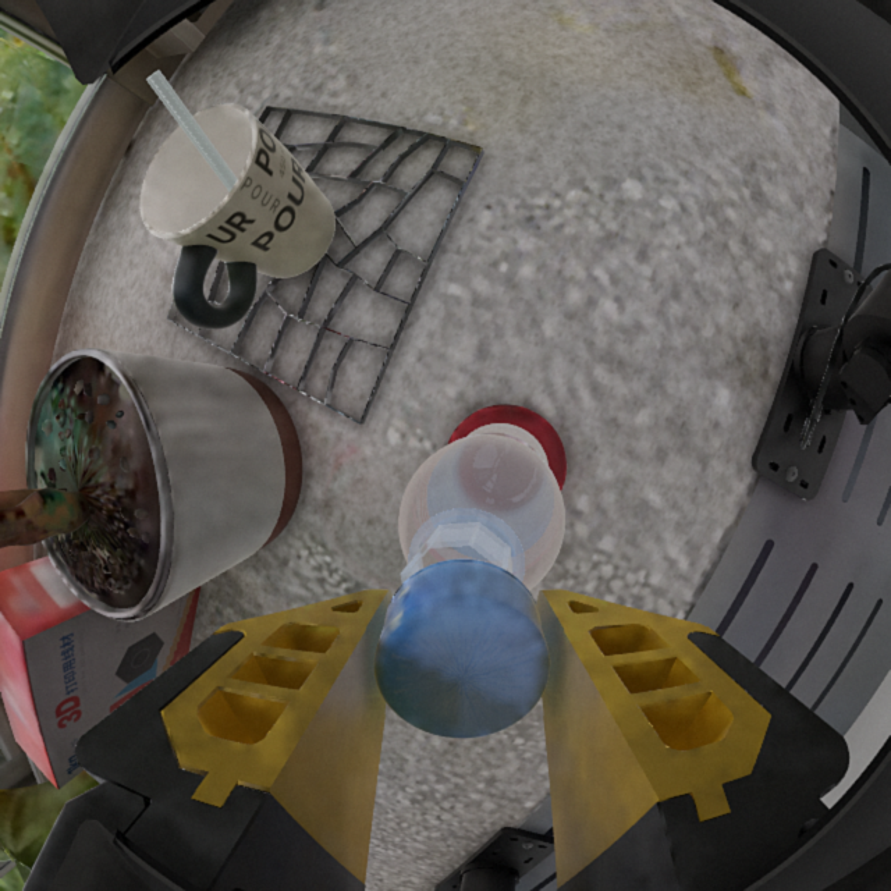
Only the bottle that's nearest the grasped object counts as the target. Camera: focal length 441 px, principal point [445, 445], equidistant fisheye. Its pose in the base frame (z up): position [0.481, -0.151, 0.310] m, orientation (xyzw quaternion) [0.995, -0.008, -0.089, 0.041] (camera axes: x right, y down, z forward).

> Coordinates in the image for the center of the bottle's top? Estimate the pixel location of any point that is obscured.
[455, 592]
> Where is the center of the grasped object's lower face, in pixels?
[462, 628]
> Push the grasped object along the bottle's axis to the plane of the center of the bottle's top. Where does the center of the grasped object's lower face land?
[469, 607]
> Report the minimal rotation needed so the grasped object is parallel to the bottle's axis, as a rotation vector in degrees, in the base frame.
[1, -8, 0]
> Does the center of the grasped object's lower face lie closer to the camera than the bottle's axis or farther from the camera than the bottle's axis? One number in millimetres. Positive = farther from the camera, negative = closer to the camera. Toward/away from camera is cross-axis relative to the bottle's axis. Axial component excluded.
2.5
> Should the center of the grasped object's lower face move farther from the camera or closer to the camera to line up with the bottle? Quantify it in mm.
2.5 mm closer
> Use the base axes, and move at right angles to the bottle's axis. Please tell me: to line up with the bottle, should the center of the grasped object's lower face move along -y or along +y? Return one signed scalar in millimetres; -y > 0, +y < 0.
-3.7
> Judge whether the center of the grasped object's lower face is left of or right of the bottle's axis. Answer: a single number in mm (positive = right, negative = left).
4.1
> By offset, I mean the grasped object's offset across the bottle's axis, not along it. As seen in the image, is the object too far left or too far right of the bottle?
Too far right
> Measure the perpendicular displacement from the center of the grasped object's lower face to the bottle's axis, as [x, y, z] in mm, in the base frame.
[-3.2, 3.7, 0.0]
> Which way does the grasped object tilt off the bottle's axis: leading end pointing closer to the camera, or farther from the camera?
farther
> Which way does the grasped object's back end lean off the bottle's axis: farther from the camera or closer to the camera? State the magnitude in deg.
3° closer
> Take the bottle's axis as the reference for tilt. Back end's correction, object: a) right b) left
b
